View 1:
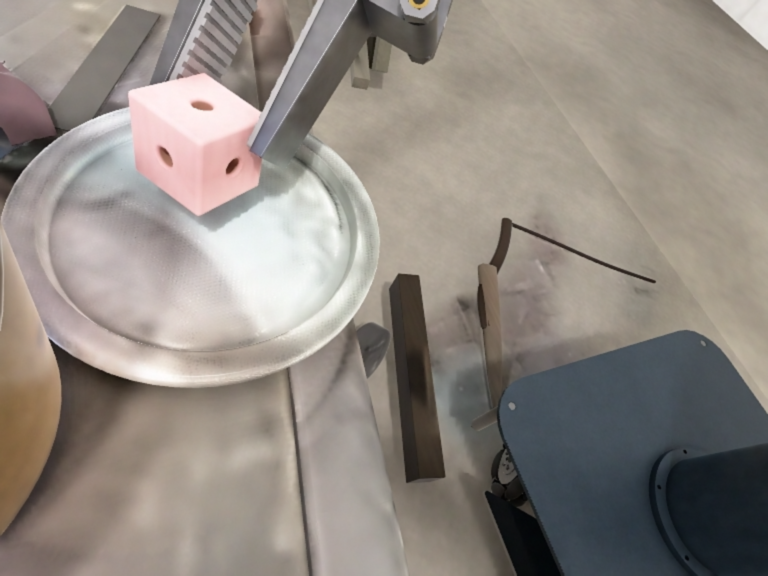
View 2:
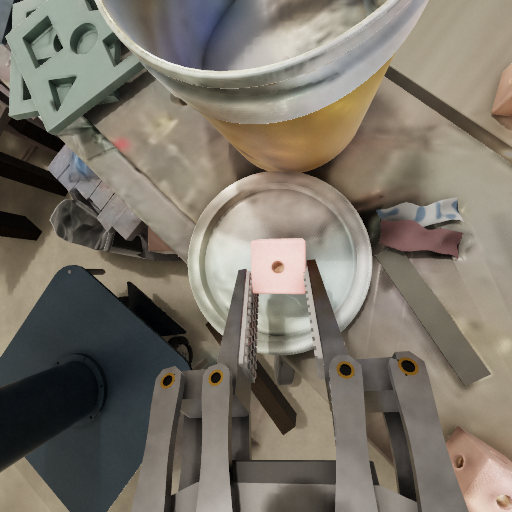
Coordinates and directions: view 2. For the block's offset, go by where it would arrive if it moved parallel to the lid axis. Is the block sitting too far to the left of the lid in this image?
No

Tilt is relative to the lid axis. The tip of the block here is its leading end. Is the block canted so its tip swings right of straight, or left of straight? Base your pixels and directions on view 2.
Left

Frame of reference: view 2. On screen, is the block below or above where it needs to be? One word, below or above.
below

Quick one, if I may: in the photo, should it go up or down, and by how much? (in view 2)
Up, 1.1 mm

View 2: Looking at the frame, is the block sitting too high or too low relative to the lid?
Too low

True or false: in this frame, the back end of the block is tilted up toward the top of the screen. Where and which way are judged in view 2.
False

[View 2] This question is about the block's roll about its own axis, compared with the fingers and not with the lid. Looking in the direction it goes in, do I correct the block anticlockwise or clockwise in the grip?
anticlockwise

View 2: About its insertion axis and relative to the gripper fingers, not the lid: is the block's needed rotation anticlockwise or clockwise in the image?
anticlockwise

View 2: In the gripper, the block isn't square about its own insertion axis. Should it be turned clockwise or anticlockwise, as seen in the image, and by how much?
anticlockwise, 7.7°
